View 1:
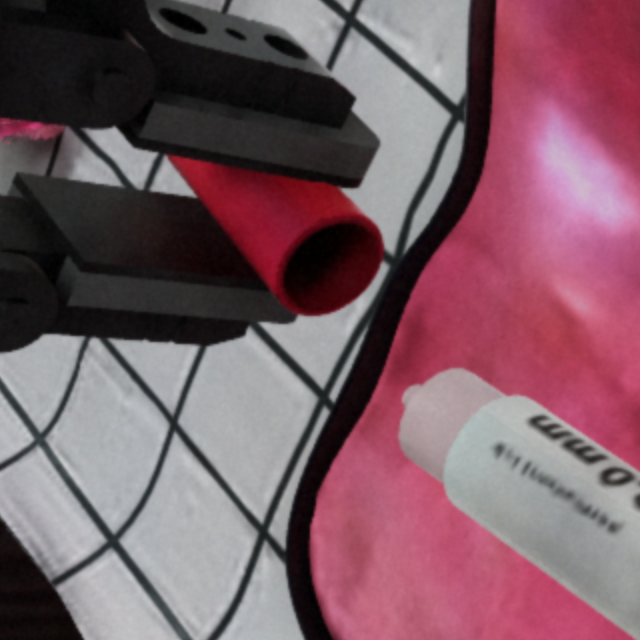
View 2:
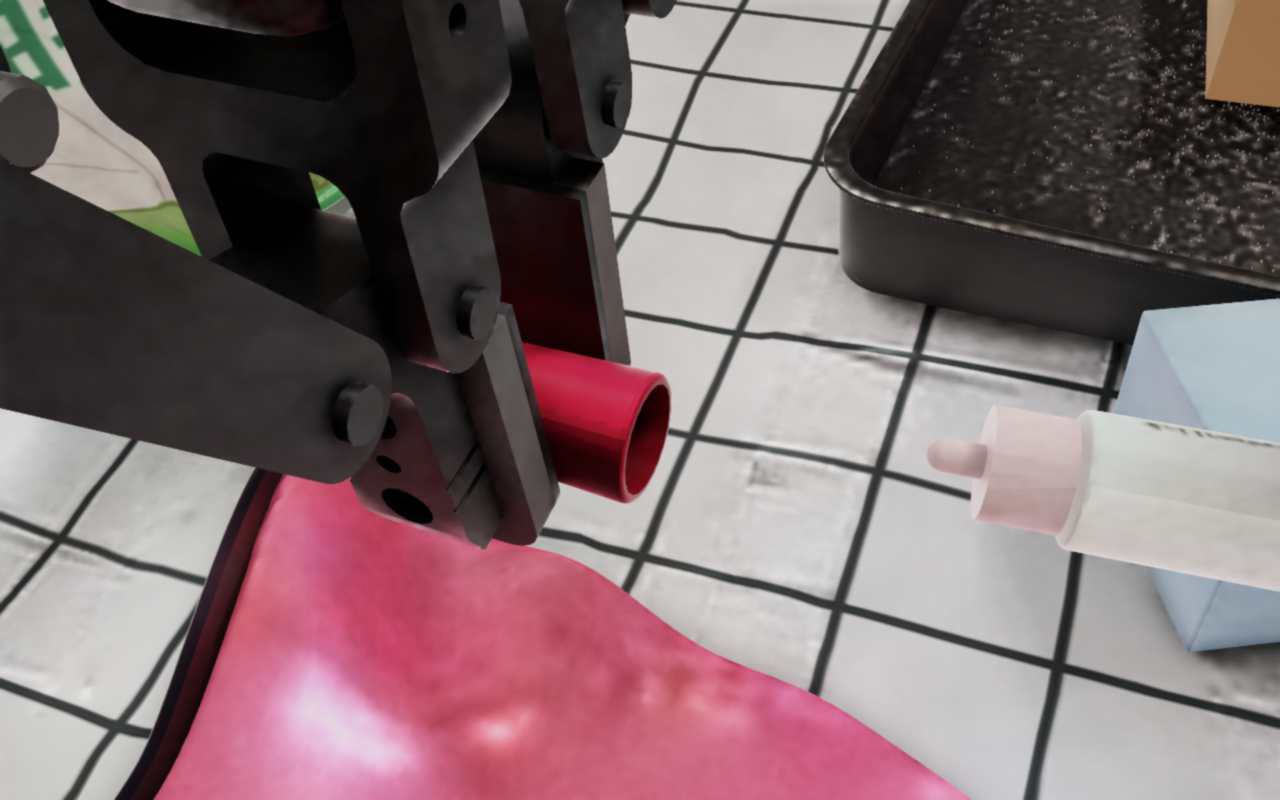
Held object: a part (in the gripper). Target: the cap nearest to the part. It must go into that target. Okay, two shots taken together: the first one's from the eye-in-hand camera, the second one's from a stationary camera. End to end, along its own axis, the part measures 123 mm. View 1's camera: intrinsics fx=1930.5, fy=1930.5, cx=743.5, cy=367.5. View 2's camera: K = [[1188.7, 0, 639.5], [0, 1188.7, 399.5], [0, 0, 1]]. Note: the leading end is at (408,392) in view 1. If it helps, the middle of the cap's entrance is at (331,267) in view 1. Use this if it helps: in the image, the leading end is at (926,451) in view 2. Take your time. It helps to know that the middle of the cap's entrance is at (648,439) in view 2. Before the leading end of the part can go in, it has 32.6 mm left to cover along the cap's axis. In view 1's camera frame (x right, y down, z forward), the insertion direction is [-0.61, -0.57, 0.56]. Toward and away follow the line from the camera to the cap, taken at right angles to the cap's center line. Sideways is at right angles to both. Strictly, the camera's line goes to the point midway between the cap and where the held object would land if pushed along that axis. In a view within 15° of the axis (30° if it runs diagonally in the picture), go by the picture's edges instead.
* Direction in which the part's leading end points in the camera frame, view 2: [-0.97, -0.18, 0.15]

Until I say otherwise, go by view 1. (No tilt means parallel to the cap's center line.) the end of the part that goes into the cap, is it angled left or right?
left

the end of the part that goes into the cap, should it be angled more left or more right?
right

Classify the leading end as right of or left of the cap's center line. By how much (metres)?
0.0032 m left
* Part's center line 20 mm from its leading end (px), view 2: (1117,487)

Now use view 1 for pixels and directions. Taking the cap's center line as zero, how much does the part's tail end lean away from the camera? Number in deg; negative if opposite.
-0.6
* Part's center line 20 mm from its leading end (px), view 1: (519,470)

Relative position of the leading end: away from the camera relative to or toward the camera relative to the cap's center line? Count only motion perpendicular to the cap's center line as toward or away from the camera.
Toward
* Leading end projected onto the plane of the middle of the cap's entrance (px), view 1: (280,247)
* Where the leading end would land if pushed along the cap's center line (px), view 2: (647,379)
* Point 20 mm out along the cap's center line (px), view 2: (807,483)
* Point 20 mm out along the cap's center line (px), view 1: (407,352)

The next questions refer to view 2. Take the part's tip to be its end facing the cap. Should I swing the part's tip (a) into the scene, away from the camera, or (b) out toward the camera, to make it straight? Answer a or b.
a

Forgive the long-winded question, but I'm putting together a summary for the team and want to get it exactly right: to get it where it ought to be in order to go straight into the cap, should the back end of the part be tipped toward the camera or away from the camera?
Toward

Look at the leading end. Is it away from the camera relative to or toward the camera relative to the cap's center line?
Toward

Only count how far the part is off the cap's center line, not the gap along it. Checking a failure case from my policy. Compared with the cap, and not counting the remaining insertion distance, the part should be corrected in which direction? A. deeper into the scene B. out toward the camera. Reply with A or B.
A
